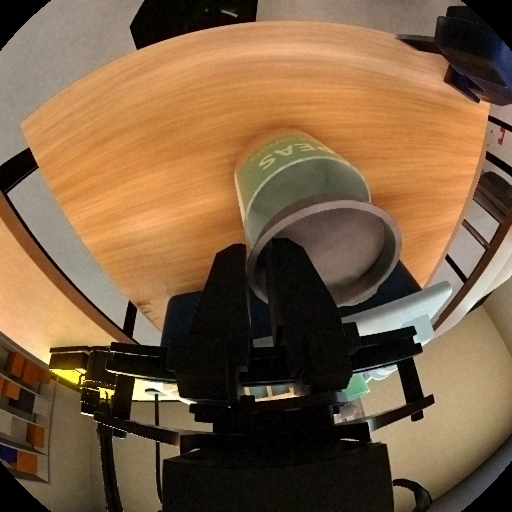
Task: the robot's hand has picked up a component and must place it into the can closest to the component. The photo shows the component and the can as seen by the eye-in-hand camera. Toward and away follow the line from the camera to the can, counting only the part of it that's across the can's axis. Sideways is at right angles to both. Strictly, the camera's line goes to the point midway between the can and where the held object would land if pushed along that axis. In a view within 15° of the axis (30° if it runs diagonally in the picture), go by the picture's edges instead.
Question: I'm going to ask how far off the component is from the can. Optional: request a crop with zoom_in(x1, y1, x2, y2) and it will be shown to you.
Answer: zoom_in(150, 80, 410, 340)
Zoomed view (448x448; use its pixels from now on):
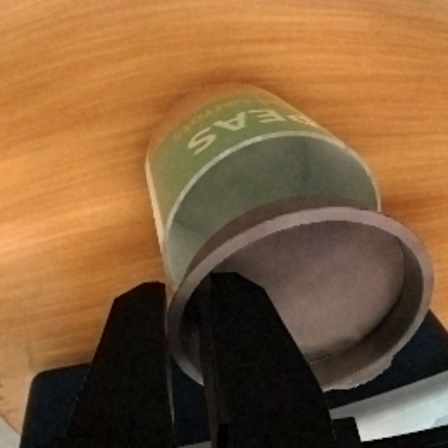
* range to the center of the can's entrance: 10.5 cm
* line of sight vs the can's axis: 41°

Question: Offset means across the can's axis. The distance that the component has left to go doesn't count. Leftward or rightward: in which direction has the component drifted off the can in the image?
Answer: Leftward

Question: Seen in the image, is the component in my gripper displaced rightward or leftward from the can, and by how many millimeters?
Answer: Leftward, 2.9 mm
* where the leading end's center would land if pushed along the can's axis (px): [279, 263]

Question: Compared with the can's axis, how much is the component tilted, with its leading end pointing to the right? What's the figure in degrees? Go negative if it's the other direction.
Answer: +7
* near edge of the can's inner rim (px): [226, 154]

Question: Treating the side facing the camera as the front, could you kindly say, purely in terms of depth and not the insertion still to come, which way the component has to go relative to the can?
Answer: Toward the front
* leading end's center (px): [297, 297]
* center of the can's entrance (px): [280, 243]
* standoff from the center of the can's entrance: 13.9 mm
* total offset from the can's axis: 6.7 mm
